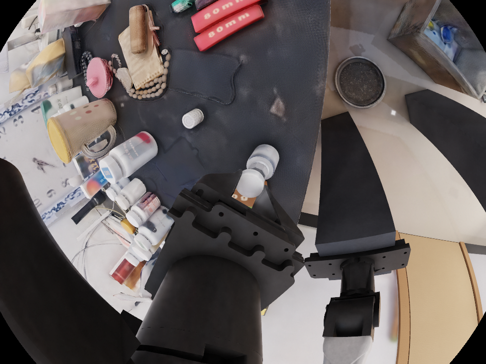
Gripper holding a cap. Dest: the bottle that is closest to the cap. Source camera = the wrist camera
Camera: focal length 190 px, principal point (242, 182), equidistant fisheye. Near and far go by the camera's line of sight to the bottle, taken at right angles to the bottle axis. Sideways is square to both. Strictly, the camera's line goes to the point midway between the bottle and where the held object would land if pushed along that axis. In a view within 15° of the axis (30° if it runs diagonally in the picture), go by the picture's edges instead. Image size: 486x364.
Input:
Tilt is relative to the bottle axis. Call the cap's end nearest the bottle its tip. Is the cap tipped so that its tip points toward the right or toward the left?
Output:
Its tip points toward the left.

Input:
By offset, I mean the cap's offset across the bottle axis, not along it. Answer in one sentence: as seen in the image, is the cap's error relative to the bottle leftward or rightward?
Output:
Its error is leftward.

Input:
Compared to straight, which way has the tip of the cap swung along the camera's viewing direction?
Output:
Away from the camera

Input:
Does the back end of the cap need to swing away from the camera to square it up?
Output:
Yes

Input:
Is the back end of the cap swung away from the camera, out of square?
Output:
No
